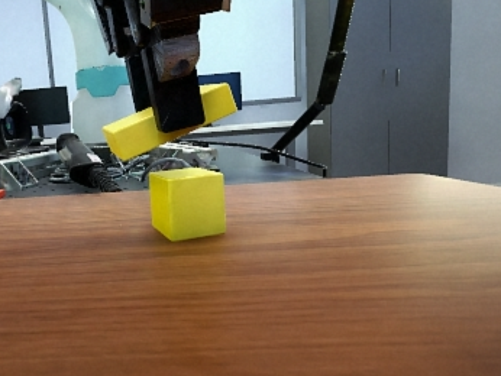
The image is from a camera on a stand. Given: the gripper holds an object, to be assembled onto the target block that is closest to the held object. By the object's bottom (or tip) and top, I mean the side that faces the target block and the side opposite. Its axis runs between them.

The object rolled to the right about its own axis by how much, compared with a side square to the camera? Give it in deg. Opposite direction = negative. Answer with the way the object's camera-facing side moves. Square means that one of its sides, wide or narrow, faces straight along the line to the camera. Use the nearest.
+18

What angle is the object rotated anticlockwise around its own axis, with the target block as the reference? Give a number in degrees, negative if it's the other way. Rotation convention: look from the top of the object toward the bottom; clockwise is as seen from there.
-2

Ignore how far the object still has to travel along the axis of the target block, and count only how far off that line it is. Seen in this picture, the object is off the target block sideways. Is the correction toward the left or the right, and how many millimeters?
Toward the right, 5.1 mm

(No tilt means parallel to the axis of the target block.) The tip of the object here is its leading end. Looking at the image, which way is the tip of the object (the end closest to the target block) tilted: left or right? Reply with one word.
right

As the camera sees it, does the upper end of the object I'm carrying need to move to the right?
Yes

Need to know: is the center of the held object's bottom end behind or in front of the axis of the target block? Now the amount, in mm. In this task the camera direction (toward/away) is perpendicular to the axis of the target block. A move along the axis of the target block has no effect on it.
Hard to tell from this view: somewhere between 5.0 mm in front and 16.0 mm behind. I'd look again from closer, or from another side.

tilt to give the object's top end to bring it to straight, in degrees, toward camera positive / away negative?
-12°

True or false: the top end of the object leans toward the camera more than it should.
True

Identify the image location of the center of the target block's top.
(183, 172)

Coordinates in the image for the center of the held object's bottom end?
(171, 133)

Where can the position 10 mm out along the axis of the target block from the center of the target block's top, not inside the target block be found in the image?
(182, 152)

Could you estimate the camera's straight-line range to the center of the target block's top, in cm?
17.5 cm

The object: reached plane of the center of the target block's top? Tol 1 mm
no

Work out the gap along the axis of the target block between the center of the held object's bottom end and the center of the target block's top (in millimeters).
20.1 mm

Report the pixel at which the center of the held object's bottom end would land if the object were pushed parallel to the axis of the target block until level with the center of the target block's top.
(173, 172)
